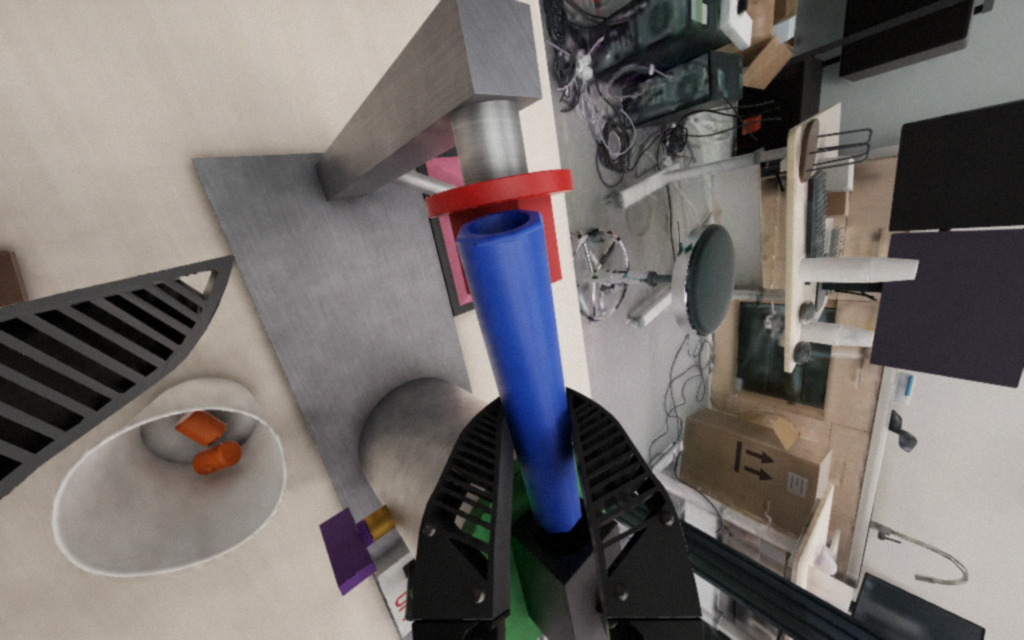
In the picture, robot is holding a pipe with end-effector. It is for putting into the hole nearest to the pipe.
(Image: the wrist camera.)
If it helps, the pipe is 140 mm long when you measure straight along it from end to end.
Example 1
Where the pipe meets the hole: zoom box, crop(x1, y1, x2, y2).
crop(420, 330, 690, 600)
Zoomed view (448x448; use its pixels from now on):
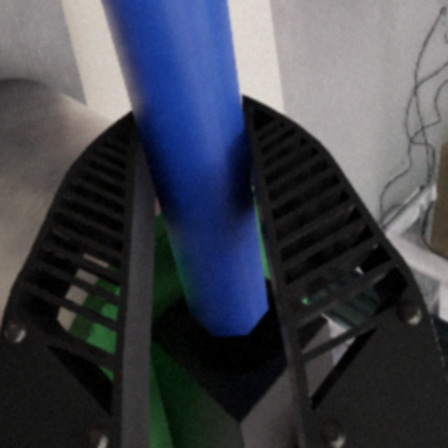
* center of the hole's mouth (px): (233,324)
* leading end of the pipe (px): (228,297)
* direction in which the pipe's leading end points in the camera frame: [0.18, 0.82, 0.54]
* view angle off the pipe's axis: 27°
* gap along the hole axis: 8 mm
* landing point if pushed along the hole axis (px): (231,317)
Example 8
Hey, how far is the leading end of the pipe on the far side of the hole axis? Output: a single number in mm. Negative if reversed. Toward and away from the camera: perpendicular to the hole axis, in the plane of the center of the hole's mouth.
+2
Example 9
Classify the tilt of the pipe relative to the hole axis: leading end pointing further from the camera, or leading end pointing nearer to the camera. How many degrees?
15° further
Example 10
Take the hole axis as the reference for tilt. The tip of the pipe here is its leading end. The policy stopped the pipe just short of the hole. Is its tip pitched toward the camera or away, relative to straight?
Its tip is pitched away from the camera.
